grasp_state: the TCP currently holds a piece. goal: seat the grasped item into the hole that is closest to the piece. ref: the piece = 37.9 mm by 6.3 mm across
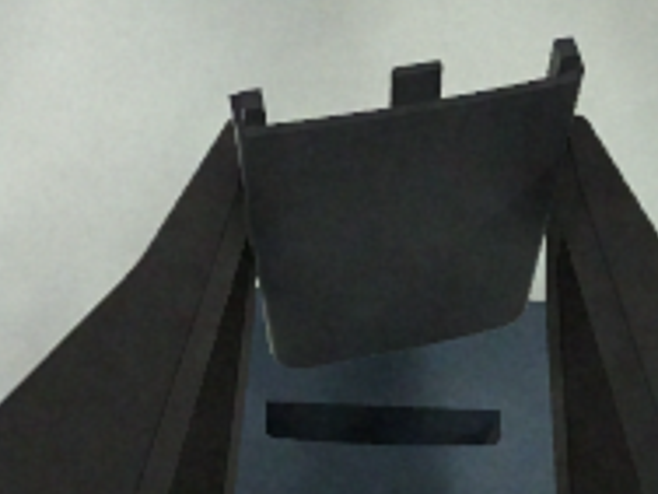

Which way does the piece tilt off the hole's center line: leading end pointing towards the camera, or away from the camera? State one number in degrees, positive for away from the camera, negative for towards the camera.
2
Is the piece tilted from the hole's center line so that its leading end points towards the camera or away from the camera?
Away
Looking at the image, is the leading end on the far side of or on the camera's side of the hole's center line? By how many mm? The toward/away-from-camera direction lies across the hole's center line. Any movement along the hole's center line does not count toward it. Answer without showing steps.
4 mm to the far side
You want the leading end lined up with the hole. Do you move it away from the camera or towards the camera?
Towards
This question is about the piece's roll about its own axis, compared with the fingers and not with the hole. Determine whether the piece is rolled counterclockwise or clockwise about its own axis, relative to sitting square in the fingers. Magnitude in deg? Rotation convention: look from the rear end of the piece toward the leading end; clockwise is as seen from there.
14 deg counterclockwise
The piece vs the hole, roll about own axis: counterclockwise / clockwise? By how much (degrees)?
13 deg counterclockwise
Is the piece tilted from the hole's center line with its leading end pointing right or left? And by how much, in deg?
4 deg right
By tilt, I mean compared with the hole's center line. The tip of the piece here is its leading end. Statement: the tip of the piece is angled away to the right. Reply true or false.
true
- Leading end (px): [399, 335]
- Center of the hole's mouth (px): [384, 425]
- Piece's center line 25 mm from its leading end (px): [403, 247]
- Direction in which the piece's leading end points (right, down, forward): [-0.05, 0.51, 0.86]
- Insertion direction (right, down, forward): [-0.13, 0.52, 0.84]
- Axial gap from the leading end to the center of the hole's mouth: 23 mm
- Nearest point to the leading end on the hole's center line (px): [399, 360]
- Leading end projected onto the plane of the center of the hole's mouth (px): [384, 402]
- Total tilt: 5 deg
